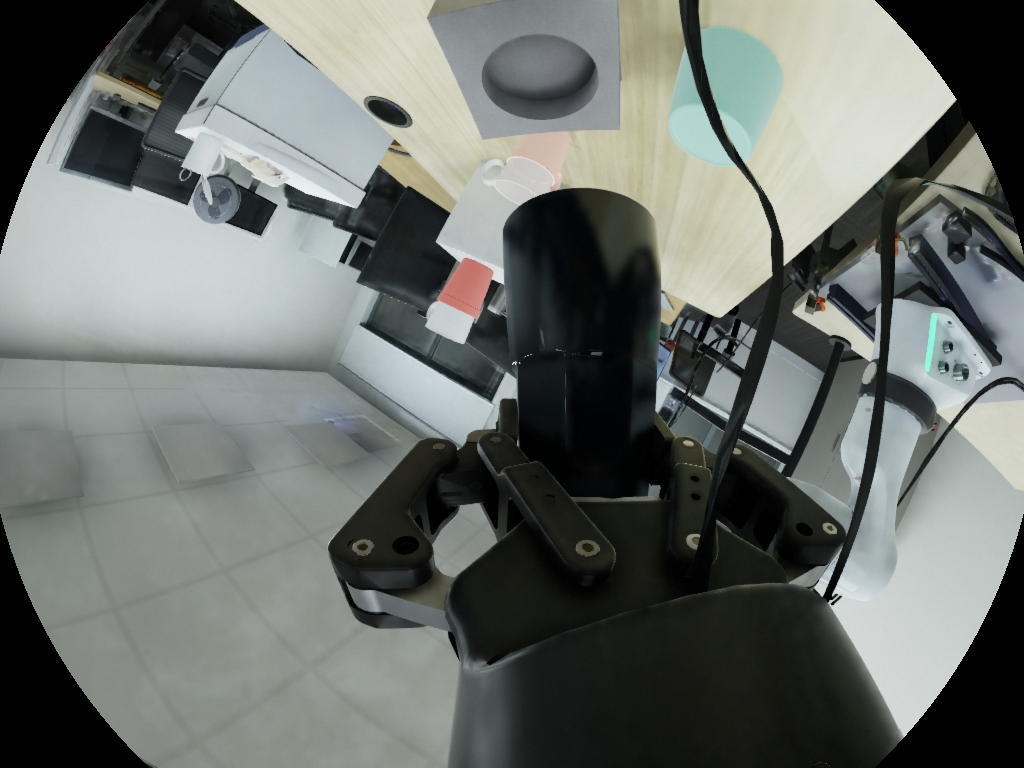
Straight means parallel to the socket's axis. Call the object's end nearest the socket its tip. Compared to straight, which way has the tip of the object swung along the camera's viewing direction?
Away from the camera
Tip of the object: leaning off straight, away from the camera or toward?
Away
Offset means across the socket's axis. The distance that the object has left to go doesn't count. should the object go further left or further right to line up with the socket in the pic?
further left
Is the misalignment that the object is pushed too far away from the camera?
Yes
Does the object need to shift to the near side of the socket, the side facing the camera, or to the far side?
near
